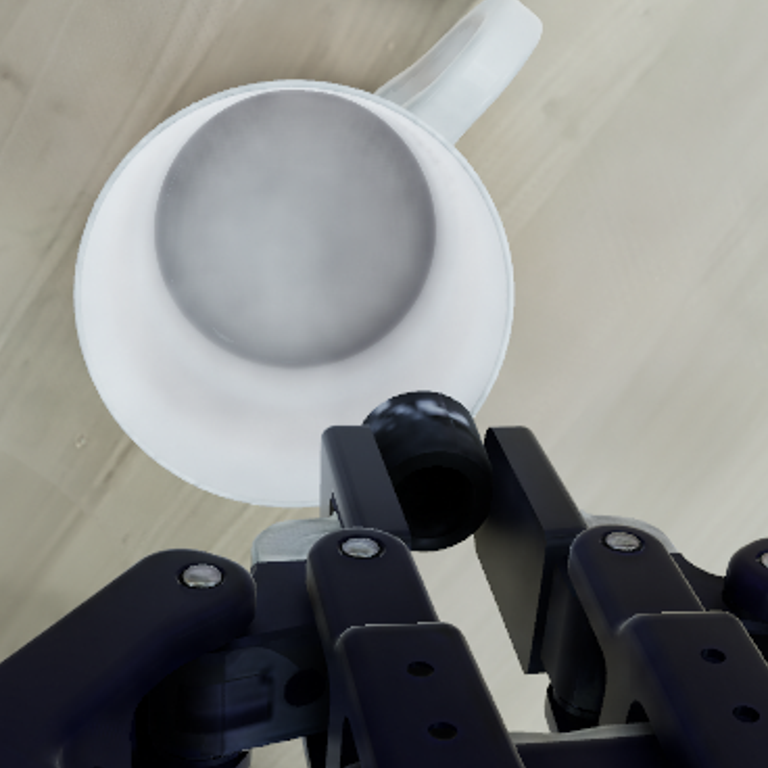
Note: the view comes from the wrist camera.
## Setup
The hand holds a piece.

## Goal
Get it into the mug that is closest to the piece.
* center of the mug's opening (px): (294, 304)
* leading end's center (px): (416, 445)
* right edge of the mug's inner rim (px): (507, 273)
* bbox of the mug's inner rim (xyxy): [81, 87, 506, 500]
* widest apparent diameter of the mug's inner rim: 426 px
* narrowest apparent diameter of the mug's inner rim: 410 px
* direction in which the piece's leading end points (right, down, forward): [-0.03, -0.44, 0.90]
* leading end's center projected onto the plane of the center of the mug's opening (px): (413, 433)

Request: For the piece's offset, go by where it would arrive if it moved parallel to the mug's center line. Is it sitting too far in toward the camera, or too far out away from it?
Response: Too far out away from it

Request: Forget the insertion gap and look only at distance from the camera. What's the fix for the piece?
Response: Move it toward the camera.

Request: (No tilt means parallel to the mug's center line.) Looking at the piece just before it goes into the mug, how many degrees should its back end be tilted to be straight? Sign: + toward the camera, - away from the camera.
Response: +10.4°

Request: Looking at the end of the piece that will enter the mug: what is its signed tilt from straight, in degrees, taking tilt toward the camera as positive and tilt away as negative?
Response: 10.4°

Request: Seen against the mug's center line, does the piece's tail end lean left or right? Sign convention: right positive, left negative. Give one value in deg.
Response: +1.8
